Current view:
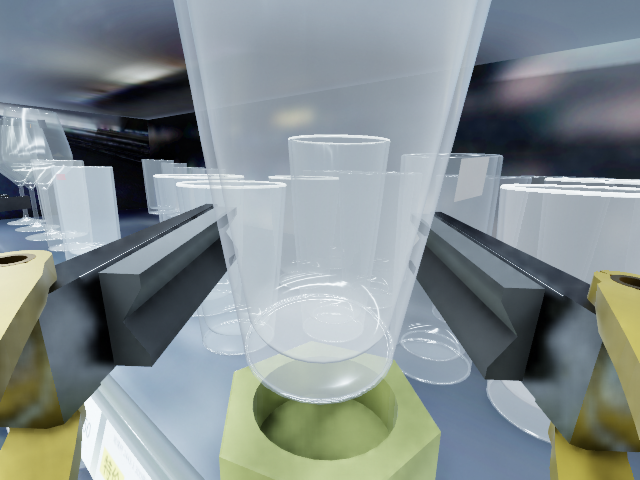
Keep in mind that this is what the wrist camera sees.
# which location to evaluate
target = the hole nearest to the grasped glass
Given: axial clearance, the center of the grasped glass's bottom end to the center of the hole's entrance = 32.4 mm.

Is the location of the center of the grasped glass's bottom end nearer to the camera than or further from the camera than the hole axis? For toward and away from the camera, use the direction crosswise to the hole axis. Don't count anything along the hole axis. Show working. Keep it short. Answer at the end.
Bottom at (319, 340), hole at (325, 397)
Gap along the axis ≈ 32.4 mm
Pushed straight in, it lands at (317, 406)
Its miss has a component of 9.4 px nearer to the camera
Scale that way ≈ 1.56 px/mm
Offset = 9.4 / 1.56 = 6.0 mm
Final answer: Nearer
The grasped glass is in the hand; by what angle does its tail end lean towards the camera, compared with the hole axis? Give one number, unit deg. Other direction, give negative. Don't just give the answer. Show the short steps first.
If it were straight, the grasped glass would be seen about 60° from end-on
It's seen about 46° from end-on
Its tail end leans 60 - 46 = 14° nearer to the camera, so its bottom points further from the camera
Final answer: +14
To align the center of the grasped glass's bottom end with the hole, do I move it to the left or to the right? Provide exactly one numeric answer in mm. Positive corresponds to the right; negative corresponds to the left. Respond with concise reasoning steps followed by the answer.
Bottom at (319, 340), hole at (325, 397)
Gap along the axis ≈ 32.4 mm
Pushed straight in, it lands at (317, 406)
Its miss has a component of 7.1 px to the left
Scale that way ≈ 2.19 px/mm
Offset = 7.1 / 2.19 = 3.2 mm
Final answer: +3.2
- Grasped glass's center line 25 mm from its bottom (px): (320, 292)
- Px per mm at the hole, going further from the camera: 1.5
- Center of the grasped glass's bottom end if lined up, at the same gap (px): (326, 333)
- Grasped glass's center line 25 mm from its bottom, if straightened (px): (320, 285)
